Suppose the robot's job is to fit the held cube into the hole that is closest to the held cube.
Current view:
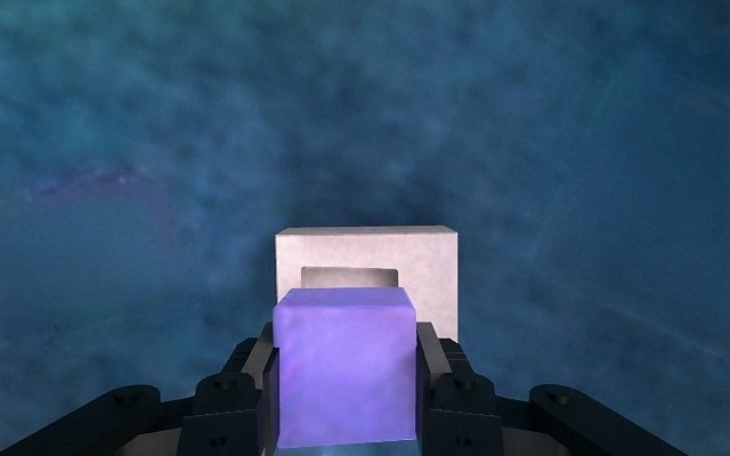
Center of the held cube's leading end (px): (349, 340)
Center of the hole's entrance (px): (349, 313)
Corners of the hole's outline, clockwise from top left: (299, 266), (399, 265), (400, 359), (301, 361)
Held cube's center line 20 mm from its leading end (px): (348, 359)
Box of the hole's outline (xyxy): [299, 265, 400, 361]
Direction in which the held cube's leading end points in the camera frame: [-0.01, -0.05, 1.00]
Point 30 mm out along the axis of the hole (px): (348, 332)
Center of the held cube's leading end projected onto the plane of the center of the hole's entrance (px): (352, 300)
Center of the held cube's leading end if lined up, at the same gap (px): (346, 357)
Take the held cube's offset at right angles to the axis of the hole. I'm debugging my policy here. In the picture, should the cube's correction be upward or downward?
Downward
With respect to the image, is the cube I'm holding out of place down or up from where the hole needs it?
up
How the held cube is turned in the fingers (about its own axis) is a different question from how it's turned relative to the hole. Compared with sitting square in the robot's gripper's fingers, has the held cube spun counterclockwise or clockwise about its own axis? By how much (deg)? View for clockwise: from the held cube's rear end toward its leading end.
3° counterclockwise
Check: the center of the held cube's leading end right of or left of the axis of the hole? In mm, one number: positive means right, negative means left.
1.1
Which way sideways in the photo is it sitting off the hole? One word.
right
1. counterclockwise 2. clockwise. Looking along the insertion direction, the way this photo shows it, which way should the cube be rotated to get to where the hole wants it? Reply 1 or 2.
2
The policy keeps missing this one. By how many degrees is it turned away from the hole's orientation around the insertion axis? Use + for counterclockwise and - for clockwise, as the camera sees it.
2°
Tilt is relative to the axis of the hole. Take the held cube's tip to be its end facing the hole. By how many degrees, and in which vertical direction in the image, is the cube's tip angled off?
2° down
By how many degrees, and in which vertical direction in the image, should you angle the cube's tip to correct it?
2° up
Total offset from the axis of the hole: 5.7 mm
